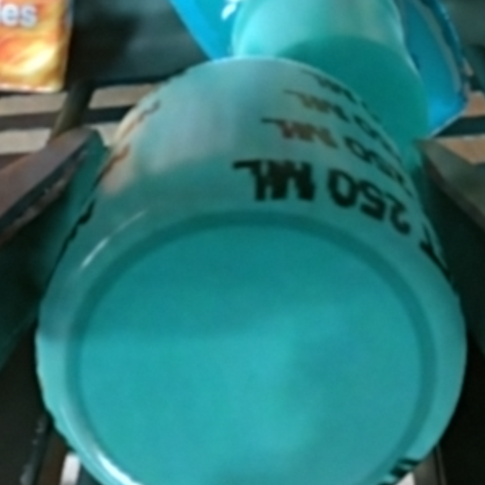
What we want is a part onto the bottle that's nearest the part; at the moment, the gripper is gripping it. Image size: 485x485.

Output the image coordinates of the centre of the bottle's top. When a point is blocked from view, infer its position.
(334, 129)
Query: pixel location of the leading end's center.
(252, 197)
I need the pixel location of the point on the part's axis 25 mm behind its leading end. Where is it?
(251, 347)
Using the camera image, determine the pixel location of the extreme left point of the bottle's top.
(238, 137)
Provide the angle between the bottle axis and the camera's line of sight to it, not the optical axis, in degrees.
30.2°
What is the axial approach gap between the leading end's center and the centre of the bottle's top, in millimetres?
10.8 mm
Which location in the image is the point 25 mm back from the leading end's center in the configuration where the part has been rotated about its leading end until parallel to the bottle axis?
(248, 388)
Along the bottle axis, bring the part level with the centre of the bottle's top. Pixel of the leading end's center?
(254, 147)
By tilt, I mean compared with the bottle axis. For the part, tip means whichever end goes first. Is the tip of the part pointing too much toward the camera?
No
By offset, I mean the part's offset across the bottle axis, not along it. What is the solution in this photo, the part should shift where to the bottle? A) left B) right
B
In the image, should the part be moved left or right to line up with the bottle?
Right
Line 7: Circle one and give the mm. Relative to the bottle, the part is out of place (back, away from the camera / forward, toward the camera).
Back, away from the camera, 1.6 mm
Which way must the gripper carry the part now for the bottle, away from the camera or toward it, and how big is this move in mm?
Toward the camera, 1.6 mm.
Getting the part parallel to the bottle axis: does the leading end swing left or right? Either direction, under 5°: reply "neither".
neither
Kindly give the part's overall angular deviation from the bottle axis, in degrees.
9.1°
